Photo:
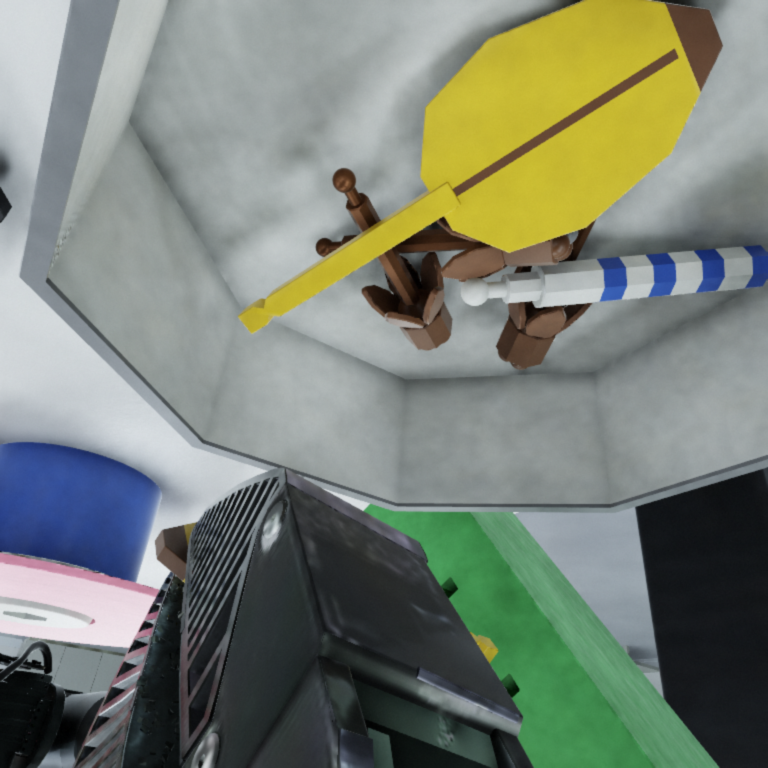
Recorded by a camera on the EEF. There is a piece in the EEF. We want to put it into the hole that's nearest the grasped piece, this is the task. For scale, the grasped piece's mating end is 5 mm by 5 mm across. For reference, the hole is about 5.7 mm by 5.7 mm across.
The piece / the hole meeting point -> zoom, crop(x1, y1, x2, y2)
crop(430, 610, 560, 740)
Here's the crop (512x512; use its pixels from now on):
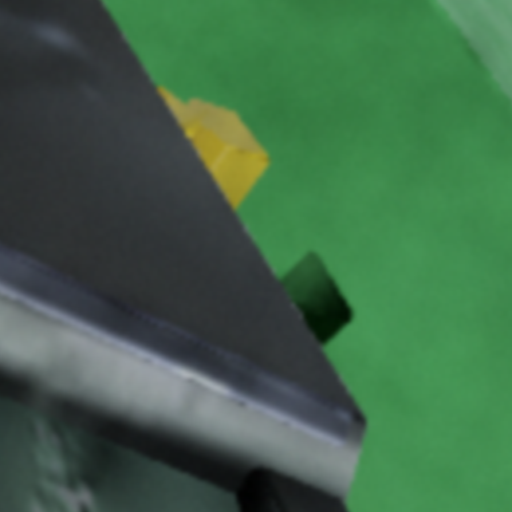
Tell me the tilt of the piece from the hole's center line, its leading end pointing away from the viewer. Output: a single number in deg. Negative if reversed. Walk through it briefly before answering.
If it were straight, the piece would be seen about 33° from end-on
It's seen about 40° from end-on
Its tail end leans 40 - 33 = 7° away from the viewer, so its leading end points toward the viewer
Answer: -7
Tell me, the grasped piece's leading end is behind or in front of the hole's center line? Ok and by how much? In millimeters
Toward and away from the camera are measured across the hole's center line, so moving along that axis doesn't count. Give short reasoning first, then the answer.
Leading end at (234, 163), hole at (307, 306)
Gap along the axis ≈ 15.4 mm
Pushed straight in, it lands at (344, 198)
Its miss has a component of 19.2 px toward the viewer
Scale that way ≈ 12.05 px/mm
Offset = 19.2 / 12.05 = 1.6 mm
Answer: 1.6 mm in front
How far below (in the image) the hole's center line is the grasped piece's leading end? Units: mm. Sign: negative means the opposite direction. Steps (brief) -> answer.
Leading end at (234, 163), hole at (307, 306)
Gap along the axis ≈ 15.4 mm
Pushed straight in, it lands at (344, 198)
Its miss has a component of 114.4 px toward the top of the picture
Scale that way ≈ 14.55 px/mm
Offset = 114.4 / 14.55 = 7.9 mm
Answer: -7.9
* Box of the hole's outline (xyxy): [261, 247, 355, 366]
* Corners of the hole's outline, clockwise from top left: (261, 296), (313, 247), (355, 316), (301, 366)
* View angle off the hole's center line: 31°
